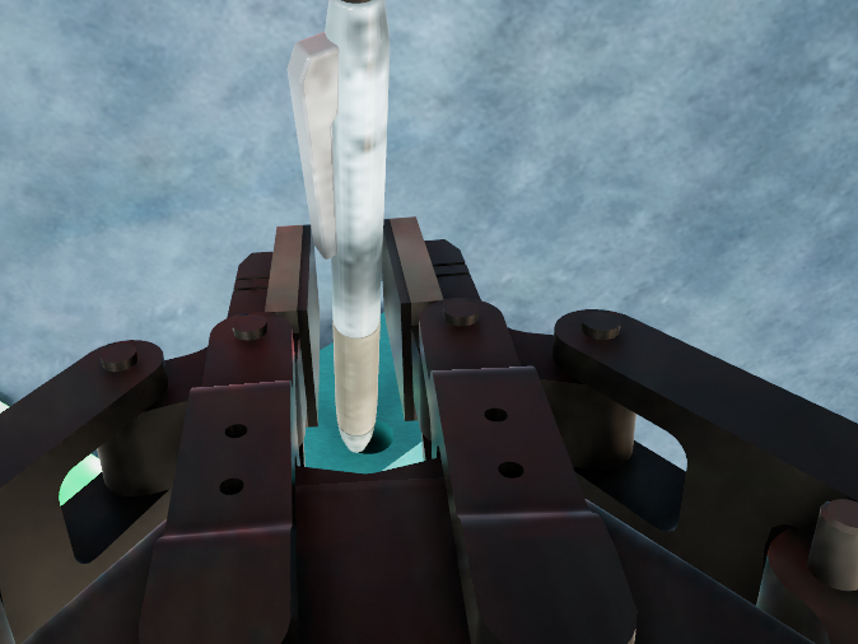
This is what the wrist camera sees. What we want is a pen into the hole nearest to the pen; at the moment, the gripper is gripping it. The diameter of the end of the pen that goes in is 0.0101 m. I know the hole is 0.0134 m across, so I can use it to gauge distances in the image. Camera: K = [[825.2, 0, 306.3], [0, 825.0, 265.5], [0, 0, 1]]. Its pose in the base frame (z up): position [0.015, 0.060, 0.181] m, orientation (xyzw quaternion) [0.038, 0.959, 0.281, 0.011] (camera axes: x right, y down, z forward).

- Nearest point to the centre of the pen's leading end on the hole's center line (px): (368, 430)

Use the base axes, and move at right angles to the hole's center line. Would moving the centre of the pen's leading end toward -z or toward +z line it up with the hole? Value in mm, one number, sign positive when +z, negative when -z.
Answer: -5.0
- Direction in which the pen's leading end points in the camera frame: [0.04, 0.65, 0.76]
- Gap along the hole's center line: 1.8 mm

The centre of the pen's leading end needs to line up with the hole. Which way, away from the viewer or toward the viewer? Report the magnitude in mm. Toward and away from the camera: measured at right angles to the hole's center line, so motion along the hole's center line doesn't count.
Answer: Away, 5.1 mm
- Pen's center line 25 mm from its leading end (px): (356, 394)
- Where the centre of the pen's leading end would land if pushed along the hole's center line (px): (356, 450)
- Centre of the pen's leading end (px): (356, 445)

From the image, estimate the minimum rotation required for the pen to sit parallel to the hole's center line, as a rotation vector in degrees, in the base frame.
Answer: [17, 0, 2]
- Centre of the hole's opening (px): (368, 435)
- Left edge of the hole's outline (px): (343, 437)

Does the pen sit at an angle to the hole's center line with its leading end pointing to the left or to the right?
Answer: Left

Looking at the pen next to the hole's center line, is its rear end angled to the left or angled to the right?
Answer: Right
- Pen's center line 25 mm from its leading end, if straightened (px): (351, 372)

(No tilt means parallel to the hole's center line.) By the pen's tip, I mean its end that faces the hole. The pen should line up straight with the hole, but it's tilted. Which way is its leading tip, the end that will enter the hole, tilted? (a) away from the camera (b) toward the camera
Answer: a

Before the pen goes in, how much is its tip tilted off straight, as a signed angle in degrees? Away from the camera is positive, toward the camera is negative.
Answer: +16°

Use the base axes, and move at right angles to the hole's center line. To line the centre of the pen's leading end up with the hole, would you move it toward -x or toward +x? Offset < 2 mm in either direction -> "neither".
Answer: -x

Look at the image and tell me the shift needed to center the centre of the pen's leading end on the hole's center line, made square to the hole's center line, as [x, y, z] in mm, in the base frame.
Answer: [-3.6, 0.0, -5.0]
